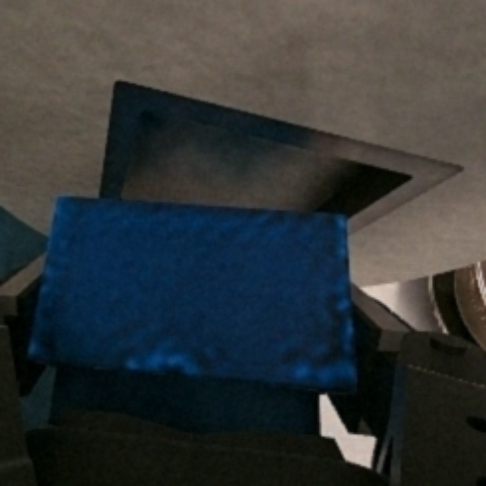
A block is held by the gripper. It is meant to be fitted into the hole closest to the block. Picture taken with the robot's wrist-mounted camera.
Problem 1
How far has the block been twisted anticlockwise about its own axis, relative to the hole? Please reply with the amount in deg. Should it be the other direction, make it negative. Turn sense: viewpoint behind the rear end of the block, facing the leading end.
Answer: 12
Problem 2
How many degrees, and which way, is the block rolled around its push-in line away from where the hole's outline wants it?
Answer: 12° counterclockwise.
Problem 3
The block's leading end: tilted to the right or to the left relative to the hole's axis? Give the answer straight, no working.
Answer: Left
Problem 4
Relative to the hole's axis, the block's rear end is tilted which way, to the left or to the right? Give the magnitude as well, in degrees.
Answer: Right, 3°
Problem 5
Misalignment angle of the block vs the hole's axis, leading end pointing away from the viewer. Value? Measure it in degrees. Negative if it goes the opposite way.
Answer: -2
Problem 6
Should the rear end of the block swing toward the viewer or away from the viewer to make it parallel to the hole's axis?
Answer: Toward
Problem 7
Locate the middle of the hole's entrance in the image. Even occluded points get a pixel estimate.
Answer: [230, 206]
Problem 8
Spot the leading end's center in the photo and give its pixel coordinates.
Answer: [189, 253]
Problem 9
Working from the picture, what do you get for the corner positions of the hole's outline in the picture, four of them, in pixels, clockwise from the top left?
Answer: [142, 108], [415, 176], [280, 262], [113, 226]
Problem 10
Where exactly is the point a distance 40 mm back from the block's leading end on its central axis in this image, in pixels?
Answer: [179, 398]
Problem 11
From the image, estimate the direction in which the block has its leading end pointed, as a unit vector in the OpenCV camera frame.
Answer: [0.10, -0.94, 0.32]
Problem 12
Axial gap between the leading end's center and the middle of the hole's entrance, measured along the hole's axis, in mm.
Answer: 16 mm
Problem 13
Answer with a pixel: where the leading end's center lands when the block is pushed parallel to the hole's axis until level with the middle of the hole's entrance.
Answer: [195, 205]
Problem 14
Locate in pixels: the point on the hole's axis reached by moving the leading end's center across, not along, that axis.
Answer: [225, 256]
